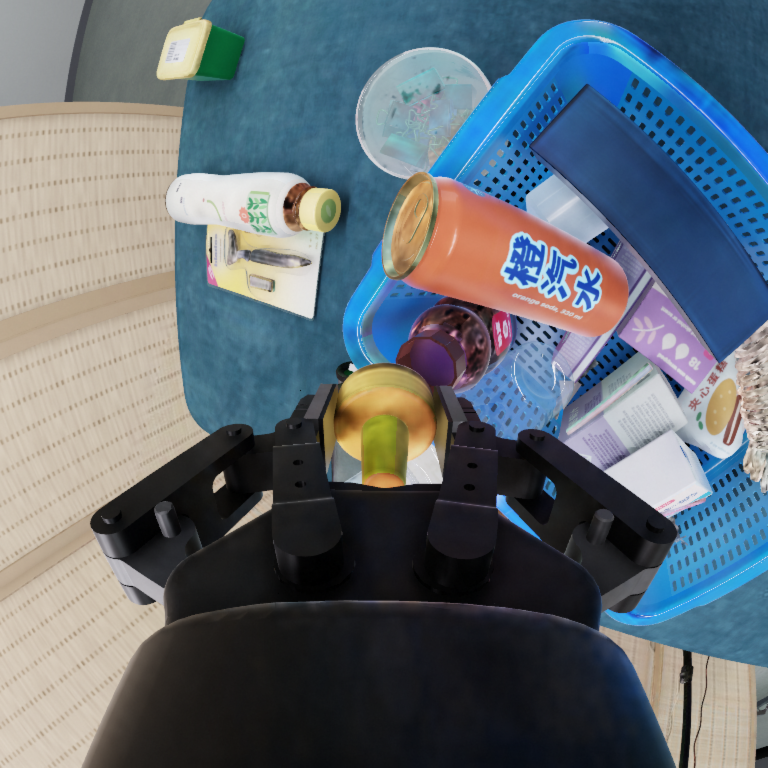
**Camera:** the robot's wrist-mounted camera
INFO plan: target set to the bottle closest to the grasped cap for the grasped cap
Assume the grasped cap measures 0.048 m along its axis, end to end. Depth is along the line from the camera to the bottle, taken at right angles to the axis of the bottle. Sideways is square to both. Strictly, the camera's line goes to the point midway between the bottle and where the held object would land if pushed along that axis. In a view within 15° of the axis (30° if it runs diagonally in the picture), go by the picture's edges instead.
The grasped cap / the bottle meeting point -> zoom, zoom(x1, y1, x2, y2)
zoom(230, 260, 550, 580)
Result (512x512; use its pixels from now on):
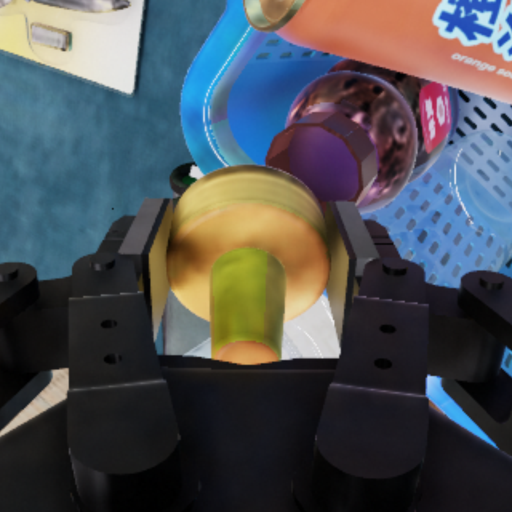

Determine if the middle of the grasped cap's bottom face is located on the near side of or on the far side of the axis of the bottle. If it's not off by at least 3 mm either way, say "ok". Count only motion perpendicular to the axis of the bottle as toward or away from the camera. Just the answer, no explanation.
ok

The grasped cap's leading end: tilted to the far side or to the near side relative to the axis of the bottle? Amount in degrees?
12° to the far side
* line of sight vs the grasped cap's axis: 36°
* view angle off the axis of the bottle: 30°
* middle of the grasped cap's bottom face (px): (248, 227)
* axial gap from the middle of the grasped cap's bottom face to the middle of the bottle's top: 43.4 mm
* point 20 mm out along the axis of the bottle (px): (286, 195)
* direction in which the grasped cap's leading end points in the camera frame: [0.01, -0.55, 0.83]
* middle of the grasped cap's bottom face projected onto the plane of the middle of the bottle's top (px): (311, 174)
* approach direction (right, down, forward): [0.48, -0.36, 0.80]
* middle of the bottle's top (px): (312, 173)

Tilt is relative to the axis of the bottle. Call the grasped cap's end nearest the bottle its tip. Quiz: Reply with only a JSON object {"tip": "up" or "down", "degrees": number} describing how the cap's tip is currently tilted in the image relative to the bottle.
{"tip": "up", "degrees": 27}

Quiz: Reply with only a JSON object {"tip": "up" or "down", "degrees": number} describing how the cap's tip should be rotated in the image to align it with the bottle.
{"tip": "down", "degrees": 27}
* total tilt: 29°
